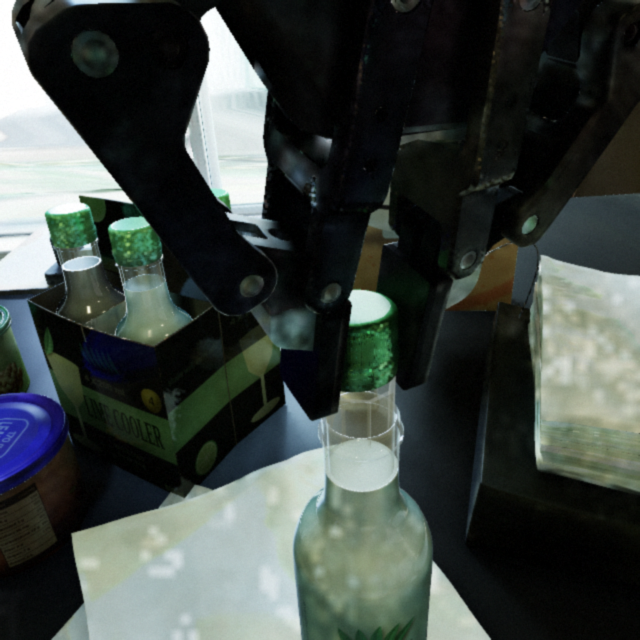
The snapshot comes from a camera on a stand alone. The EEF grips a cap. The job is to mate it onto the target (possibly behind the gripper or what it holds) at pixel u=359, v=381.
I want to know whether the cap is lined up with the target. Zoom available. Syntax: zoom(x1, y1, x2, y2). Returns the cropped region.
zoom(280, 270, 450, 440)
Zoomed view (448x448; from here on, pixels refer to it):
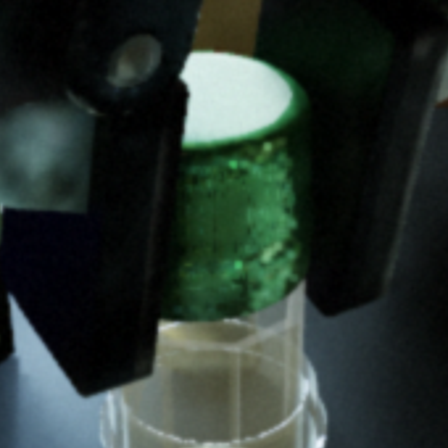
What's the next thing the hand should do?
Shift the cap 1.6 mm right and 3.8 mm towards the camera. Then slide it straight on.
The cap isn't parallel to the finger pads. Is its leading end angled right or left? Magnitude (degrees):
right, 1°
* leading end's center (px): (194, 257)
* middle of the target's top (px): (210, 294)
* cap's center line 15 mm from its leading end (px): (191, 136)
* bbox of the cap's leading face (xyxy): [79, 199, 310, 324]
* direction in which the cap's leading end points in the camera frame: [0.05, 0.89, 0.46]
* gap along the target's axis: 2.1 mm
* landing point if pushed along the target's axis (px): (194, 274)
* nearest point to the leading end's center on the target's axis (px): (210, 277)
